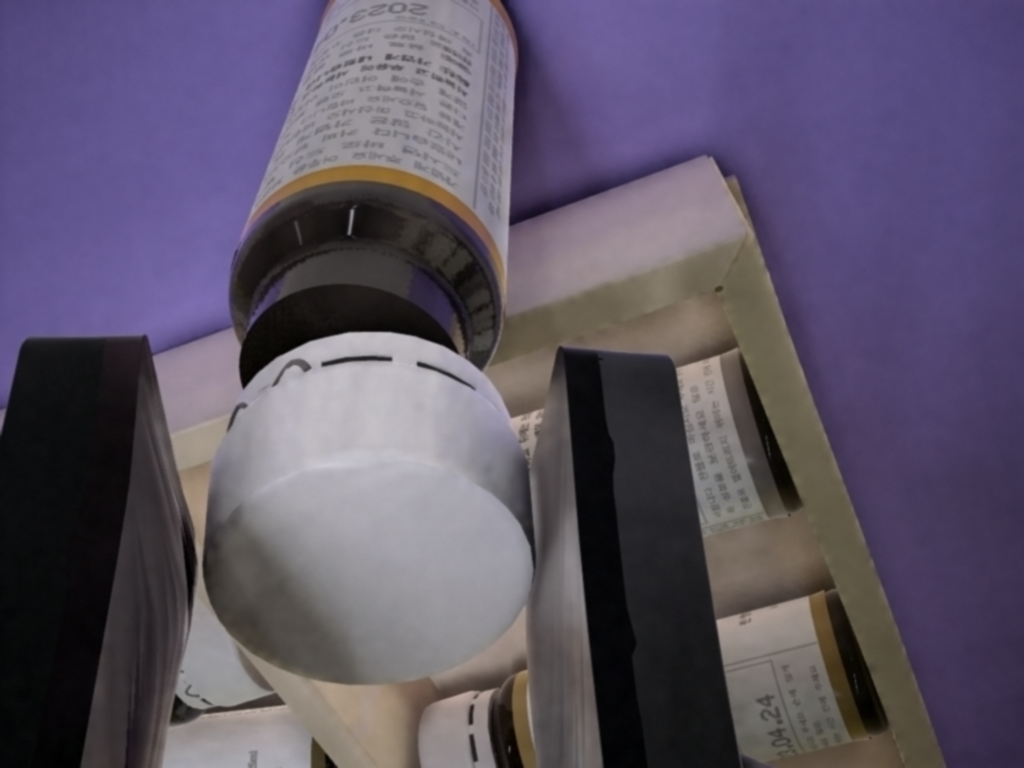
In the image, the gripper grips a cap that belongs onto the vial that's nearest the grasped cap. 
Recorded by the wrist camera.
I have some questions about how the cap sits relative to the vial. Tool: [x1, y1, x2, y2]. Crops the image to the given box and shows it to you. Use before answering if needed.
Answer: [160, 140, 660, 640]
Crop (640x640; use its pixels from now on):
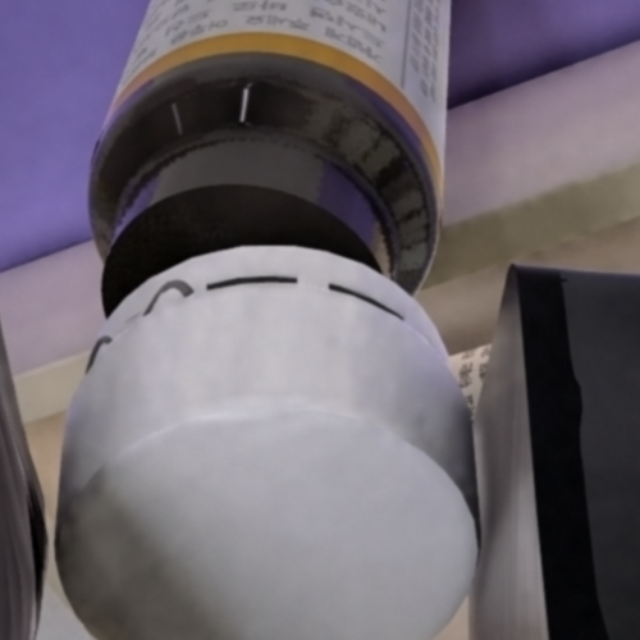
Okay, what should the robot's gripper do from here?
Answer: Tilt the cap's tail end 6° left, pivoting on its leading end. Shift the cap 2 mm left and 3 mm to the far side. Then slide it straight on.
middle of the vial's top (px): (246,306)
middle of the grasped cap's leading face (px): (270,391)
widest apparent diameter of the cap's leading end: 367 px
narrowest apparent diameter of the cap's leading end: 277 px
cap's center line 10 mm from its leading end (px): (270,517)
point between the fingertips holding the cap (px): (274,366)
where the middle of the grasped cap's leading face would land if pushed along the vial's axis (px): (290,280)
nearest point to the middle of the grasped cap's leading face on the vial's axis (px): (222,418)
